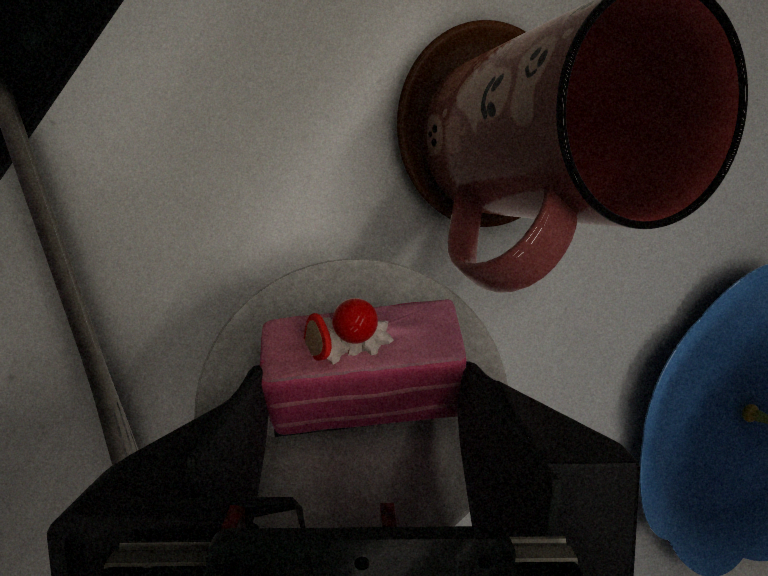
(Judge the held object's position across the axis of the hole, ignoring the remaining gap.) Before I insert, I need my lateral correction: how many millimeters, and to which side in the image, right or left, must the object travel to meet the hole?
4.1 mm, left
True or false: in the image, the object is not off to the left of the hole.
True
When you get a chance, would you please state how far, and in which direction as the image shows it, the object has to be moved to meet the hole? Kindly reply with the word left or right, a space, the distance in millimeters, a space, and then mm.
left 4.1 mm
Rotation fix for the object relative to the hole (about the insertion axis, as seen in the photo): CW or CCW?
CCW
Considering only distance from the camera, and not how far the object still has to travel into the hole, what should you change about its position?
Move it farther from the camera
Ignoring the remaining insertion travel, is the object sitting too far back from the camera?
No.
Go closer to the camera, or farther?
Farther.
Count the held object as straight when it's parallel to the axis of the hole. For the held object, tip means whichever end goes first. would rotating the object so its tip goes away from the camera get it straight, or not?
yes
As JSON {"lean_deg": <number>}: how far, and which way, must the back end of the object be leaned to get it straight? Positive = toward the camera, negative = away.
{"lean_deg": 11}
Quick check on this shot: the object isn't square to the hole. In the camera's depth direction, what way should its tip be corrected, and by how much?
Away from the camera, 11°
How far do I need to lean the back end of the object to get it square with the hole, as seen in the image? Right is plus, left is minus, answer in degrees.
2°
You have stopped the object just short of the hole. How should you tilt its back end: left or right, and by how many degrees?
Right, 2°
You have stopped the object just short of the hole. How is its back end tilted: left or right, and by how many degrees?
Left, 2°
